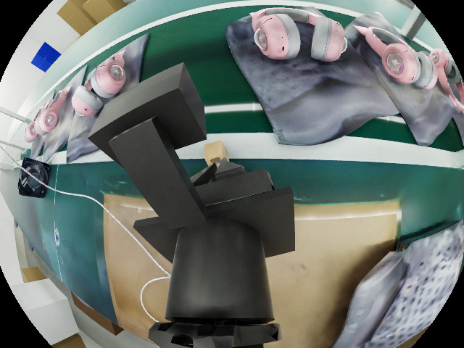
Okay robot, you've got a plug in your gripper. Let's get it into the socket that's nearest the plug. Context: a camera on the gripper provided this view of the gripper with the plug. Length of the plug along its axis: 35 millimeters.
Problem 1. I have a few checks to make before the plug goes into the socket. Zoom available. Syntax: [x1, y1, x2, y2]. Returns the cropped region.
[160, 100, 260, 200]
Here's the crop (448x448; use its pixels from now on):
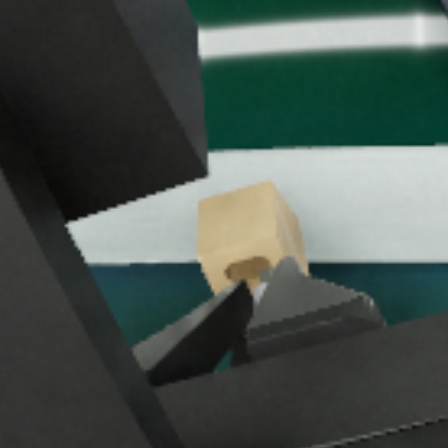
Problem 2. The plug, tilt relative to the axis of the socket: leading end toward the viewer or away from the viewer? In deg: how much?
5° toward
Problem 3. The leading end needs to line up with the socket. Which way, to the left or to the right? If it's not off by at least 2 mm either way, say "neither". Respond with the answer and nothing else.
Left
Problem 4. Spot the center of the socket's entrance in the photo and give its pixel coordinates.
x=248, y=269
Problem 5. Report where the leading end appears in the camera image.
x=274, y=270
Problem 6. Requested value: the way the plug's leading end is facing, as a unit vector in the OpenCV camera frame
[-0.11, -0.76, 0.64]
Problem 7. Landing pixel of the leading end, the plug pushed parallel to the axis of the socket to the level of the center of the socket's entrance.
x=273, y=259
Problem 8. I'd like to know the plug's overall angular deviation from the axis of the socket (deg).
5
